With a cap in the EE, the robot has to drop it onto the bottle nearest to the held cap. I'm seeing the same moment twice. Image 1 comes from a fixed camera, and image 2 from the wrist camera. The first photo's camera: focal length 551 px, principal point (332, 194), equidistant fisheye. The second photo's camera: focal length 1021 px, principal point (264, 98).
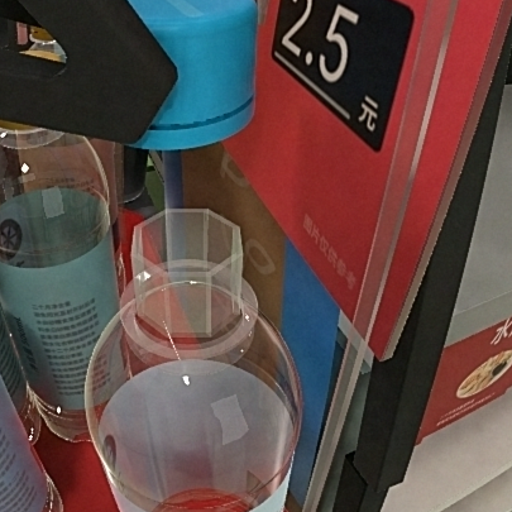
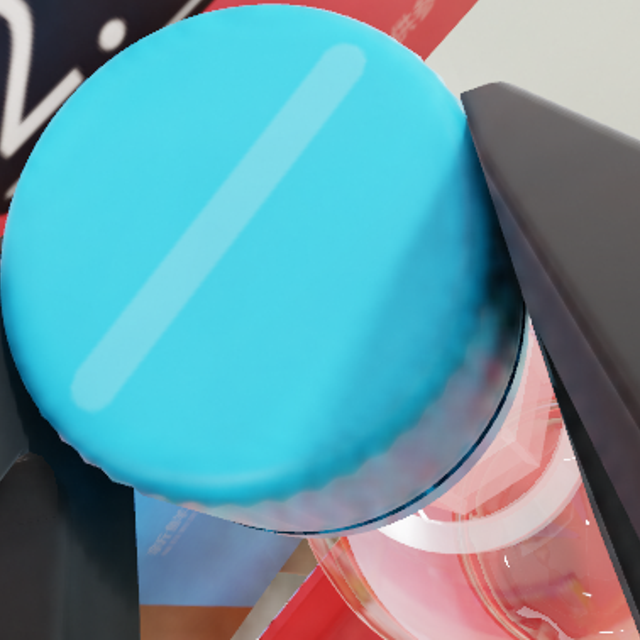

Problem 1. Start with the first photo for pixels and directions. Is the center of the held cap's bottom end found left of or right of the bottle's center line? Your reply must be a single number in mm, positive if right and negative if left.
-3

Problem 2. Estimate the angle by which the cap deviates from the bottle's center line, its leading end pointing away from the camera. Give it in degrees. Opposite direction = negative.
3

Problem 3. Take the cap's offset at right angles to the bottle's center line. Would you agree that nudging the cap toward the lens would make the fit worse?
No

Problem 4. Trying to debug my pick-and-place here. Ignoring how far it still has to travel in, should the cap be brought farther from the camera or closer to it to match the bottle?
Closer

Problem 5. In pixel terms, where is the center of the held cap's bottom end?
(172, 107)

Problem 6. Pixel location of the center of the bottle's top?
(186, 240)

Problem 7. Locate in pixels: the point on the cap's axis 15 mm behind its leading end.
(170, 27)

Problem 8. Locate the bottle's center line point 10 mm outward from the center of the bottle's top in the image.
(186, 199)

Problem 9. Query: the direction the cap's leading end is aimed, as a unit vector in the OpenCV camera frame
[-0.11, 0.81, 0.58]

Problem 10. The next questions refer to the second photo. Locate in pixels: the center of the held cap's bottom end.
(316, 313)

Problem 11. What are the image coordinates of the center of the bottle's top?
(407, 362)

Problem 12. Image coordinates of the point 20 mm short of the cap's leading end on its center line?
(225, 222)

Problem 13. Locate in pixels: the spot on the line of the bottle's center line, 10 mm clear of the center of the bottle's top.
(380, 336)

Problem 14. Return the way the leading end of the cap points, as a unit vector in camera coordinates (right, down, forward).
[0.29, 0.43, 0.85]

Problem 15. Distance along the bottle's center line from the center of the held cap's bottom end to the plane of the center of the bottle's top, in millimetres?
29 mm

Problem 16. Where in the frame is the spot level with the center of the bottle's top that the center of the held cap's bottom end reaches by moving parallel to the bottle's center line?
(410, 393)

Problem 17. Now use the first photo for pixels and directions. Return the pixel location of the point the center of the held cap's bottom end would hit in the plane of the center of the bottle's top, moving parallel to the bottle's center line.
(173, 236)
